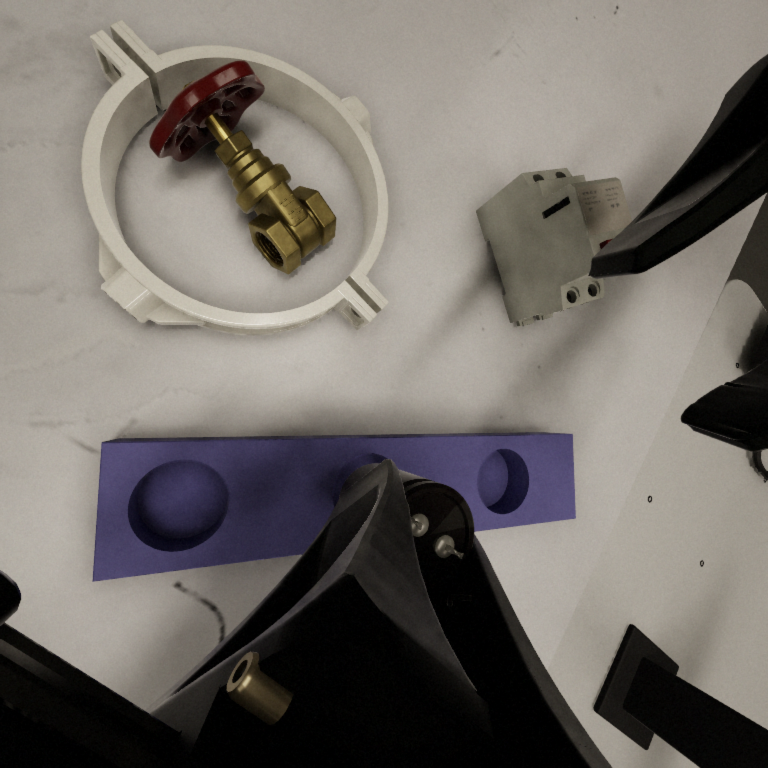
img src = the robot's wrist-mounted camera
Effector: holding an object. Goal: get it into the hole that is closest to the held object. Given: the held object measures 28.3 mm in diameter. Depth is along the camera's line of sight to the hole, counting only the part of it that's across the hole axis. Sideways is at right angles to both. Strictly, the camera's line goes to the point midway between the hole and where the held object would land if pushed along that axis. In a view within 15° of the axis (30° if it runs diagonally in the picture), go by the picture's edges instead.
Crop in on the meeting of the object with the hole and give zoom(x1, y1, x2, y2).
zoom(230, 390, 480, 640)
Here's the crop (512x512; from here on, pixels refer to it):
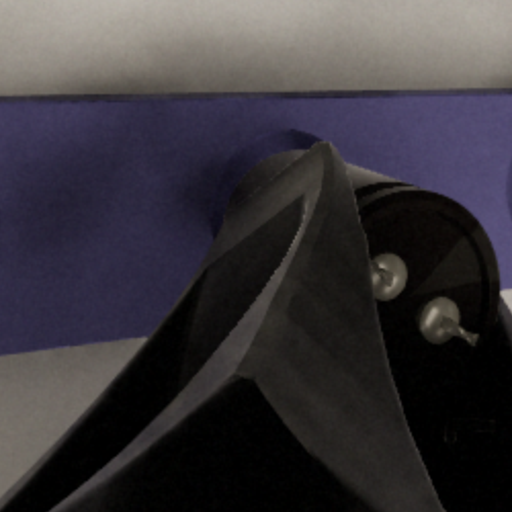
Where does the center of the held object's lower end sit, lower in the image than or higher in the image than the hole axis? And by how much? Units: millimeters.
lower, 2.1 mm
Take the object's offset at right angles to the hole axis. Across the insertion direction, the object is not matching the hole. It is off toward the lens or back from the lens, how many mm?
Toward the lens, 3.2 mm.
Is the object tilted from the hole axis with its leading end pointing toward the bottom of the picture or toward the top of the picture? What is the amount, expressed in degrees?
up, 1 deg
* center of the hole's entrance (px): (284, 207)
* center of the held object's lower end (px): (292, 224)
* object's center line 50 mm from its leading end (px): (416, 300)
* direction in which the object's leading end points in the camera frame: [-0.36, 0.08, 0.93]
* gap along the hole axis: 15.1 mm
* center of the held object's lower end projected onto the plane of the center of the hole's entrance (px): (267, 209)
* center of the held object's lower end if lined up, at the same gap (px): (311, 221)
